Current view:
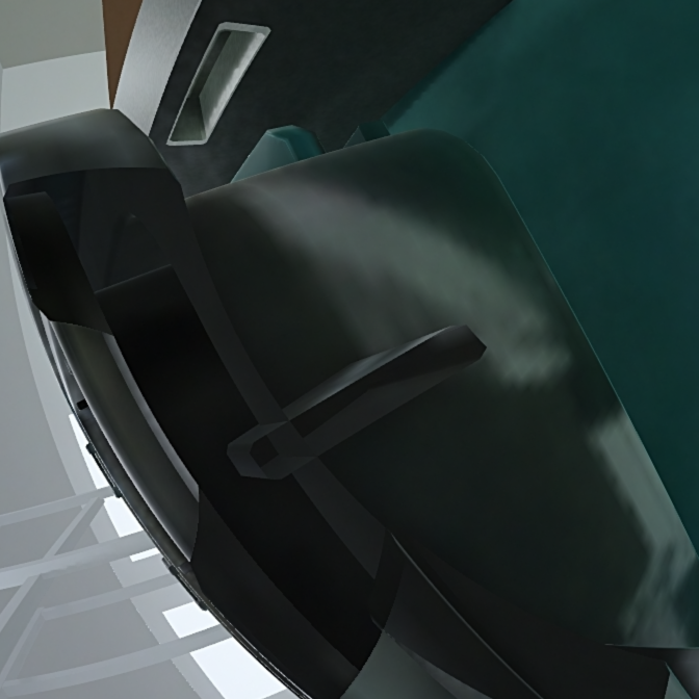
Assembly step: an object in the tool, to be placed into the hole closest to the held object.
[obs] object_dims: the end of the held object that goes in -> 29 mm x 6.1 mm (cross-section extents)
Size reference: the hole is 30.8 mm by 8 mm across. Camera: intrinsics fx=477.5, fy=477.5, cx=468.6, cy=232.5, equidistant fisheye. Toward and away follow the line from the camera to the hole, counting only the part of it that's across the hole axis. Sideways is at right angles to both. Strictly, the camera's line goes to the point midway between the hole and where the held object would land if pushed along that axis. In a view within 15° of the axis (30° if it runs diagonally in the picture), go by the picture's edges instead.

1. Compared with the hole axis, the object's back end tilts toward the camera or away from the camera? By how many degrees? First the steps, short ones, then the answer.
If it were straight, the object would be seen about 64° from end-on
It's seen about 70° from end-on
Its back end leans 70 - 64 = 6° away from the camera, so its leading end points toward the camera
So: Away, 6°
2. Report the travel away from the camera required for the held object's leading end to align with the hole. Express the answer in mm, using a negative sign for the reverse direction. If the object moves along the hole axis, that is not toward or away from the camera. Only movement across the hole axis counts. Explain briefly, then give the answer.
Leading end at (254, 161), hole at (210, 92)
Gap along the axis ≈ 12.7 mm
Pushed straight in, it lands at (240, 100)
Its miss has a component of 15.5 px away from the camera
Scale that way ≈ 3.15 px/mm
Offset = 15.5 / 3.15 = 4.9 mm
So: -4.9
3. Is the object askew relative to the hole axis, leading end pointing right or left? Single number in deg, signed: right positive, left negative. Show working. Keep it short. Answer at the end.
Leading end at (254, 161)
50 mm back along its center line: (398, 421)
If it were straight, that would be at (354, 451)
The difference has a component of 55.0 px right
At about 6.12 px/mm, that's 55.0 / 6.12 = 9.0 mm
Its back end leans asin(9.0 / 50) = 10° that way, so its leading end points left
So: -10
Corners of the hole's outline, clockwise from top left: (219, 28), (266, 33), (205, 140), (168, 141)
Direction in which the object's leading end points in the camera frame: [-0.49, -0.87, 0.00]
